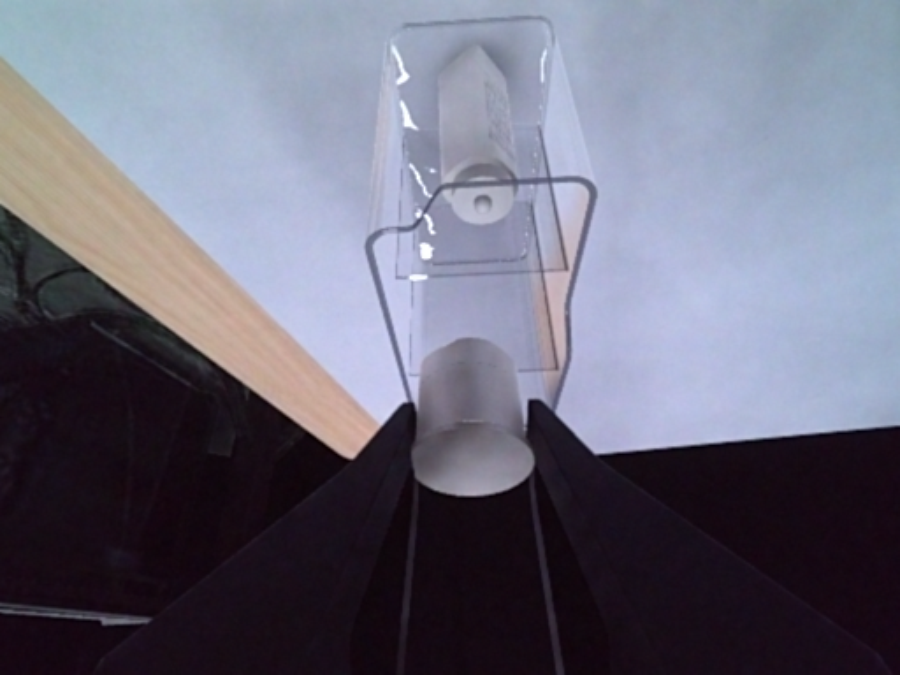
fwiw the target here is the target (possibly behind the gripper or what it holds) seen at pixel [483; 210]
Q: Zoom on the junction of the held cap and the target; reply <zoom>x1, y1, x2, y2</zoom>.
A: <zoom>270, 140, 660, 530</zoom>
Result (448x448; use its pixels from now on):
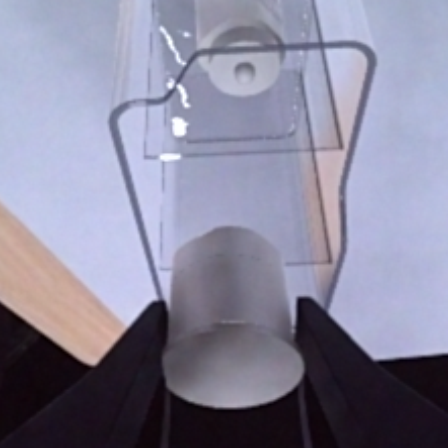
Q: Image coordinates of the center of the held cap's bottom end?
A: [228, 265]
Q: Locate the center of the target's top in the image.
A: [244, 80]
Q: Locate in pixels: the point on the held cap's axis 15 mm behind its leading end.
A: [229, 322]
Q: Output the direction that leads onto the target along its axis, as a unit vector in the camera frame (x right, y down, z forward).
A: [-0.02, -0.84, 0.54]
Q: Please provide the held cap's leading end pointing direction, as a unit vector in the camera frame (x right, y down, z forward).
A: [0.00, -0.70, 0.72]
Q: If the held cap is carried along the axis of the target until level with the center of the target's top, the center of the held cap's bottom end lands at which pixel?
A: [220, 86]
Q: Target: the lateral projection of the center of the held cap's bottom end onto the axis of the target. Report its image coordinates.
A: [258, 261]
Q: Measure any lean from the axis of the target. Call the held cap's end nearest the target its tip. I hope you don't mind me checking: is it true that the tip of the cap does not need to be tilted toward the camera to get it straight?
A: No
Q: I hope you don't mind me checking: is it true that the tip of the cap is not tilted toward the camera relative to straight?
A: Yes
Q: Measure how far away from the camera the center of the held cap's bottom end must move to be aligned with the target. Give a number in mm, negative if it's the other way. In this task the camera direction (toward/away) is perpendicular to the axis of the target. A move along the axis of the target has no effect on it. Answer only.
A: -1.4
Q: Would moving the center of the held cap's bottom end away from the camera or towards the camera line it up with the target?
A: Towards
